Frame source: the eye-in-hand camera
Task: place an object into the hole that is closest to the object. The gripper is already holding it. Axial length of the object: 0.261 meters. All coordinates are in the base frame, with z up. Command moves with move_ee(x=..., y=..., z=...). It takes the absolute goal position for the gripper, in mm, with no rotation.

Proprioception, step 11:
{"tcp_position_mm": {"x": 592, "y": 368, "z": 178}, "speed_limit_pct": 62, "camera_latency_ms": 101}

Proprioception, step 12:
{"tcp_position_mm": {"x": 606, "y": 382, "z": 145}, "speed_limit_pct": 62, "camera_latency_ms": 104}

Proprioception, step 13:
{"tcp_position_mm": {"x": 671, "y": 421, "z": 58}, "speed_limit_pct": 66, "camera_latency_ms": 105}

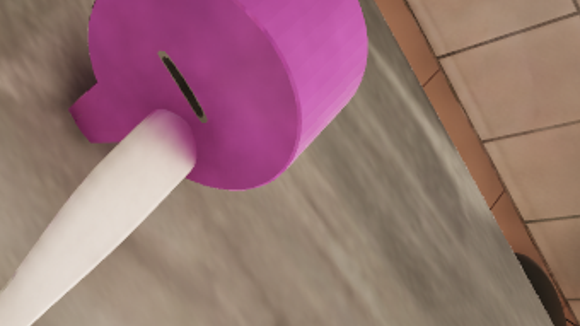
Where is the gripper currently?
{"x": 671, "y": 421, "z": 58}
